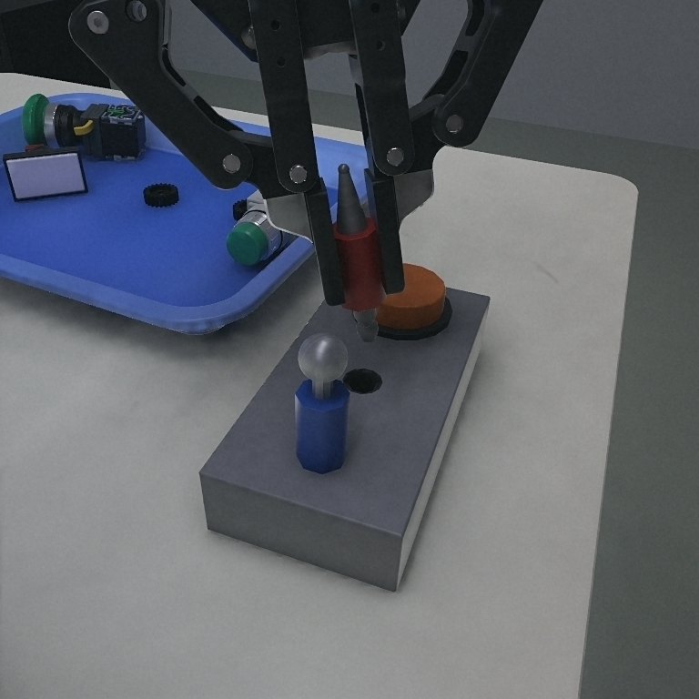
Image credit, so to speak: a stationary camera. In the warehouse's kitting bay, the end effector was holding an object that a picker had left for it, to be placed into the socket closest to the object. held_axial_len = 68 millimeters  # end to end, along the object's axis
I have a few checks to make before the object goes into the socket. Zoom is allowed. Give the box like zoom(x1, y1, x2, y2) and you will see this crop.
zoom(290, 250, 440, 400)
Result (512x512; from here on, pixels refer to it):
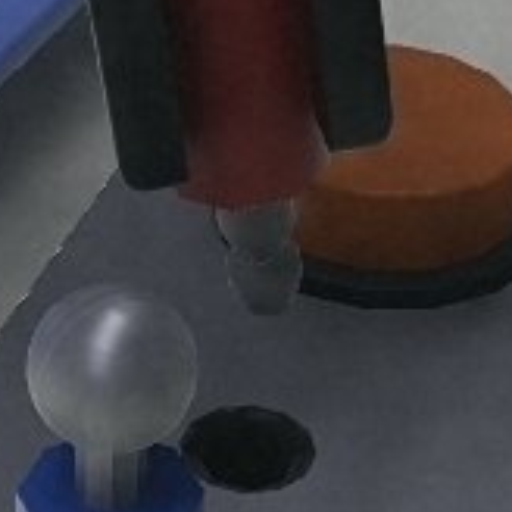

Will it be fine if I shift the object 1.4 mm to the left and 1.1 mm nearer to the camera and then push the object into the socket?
No. Tilt the object's top 9.7° to the right, pivoting on its bottom. Then make that move, and slide it straight in.
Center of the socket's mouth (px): (247, 448)
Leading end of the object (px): (269, 304)
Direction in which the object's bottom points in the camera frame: [0.14, 0.78, 0.61]

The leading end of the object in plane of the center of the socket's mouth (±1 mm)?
No
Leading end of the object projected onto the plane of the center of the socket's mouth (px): (260, 442)
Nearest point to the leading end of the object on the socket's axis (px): (255, 310)
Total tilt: 9.7°
